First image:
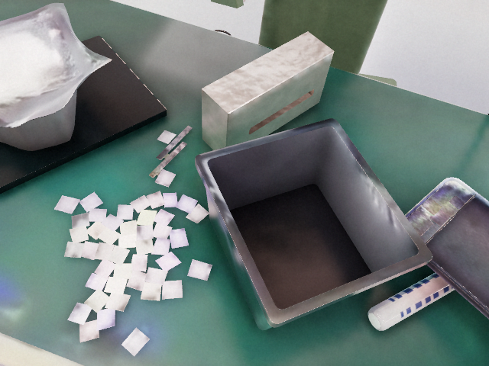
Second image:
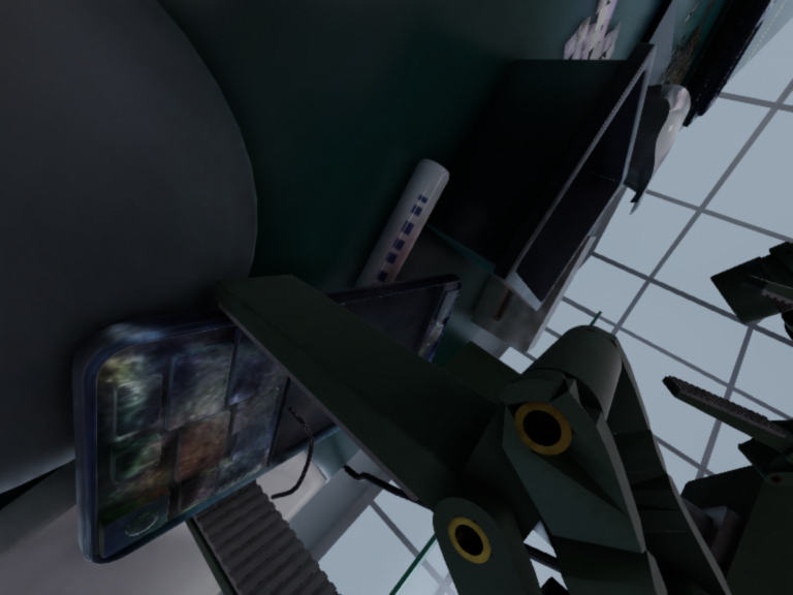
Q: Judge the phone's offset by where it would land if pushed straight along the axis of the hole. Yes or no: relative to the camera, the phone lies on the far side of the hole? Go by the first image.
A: Yes

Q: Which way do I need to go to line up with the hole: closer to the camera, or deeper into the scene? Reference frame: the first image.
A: Closer to the camera.

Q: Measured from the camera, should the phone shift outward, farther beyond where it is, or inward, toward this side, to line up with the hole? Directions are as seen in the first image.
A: Inward

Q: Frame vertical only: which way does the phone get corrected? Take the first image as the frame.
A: Toward the bottom

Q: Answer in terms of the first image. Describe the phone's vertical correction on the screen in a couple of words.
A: Move it down
